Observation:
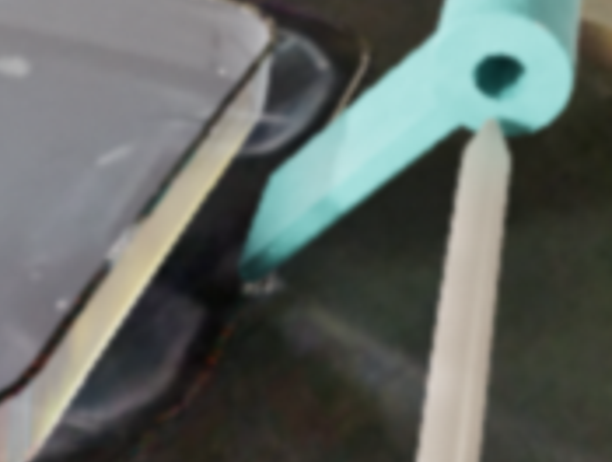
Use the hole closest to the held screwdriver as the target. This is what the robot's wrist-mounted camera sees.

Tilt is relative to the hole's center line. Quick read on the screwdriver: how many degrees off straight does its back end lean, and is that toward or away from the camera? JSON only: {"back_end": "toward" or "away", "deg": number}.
{"back_end": "toward", "deg": 2}

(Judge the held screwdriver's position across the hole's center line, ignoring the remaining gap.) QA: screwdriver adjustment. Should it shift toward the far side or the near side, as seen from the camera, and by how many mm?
Near side, 6 mm
